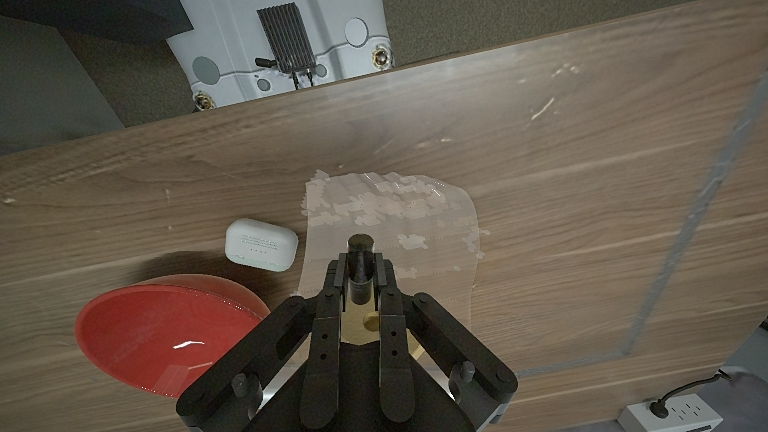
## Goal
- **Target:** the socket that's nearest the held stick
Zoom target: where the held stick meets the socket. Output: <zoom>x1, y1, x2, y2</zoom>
<zoom>270, 240, 400, 370</zoom>
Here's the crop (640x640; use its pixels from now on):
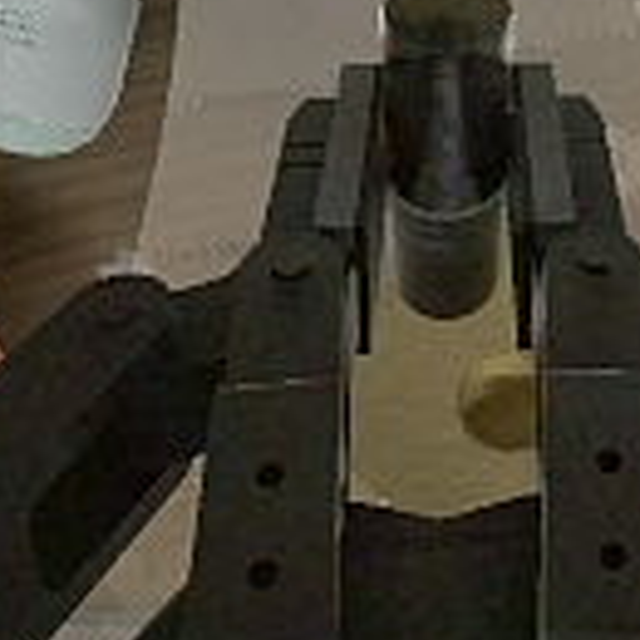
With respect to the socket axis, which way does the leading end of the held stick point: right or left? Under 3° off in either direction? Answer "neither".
neither
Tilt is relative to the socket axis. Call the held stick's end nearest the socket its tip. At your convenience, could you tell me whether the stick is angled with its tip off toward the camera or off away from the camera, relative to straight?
Away
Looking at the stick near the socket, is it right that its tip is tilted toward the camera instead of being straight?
No
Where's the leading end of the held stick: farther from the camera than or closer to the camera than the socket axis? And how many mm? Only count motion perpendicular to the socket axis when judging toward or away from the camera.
Closer, 0.5 mm
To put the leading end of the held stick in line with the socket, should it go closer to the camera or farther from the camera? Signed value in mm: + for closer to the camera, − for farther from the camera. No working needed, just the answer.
-0.5
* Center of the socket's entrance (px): [511, 401]
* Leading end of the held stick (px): [446, 275]
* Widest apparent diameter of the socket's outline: 110 px
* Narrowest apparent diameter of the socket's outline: 95 px
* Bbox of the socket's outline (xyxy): [455, 355, 565, 451]
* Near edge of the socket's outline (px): [509, 451]
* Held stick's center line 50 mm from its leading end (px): [447, 67]
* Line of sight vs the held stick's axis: 34°
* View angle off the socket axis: 38°
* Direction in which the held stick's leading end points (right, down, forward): [-0.06, 0.80, 0.59]
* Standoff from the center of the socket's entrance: 31.8 mm
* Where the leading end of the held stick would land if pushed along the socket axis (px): [442, 401]
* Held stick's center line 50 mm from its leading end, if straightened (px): [455, 32]
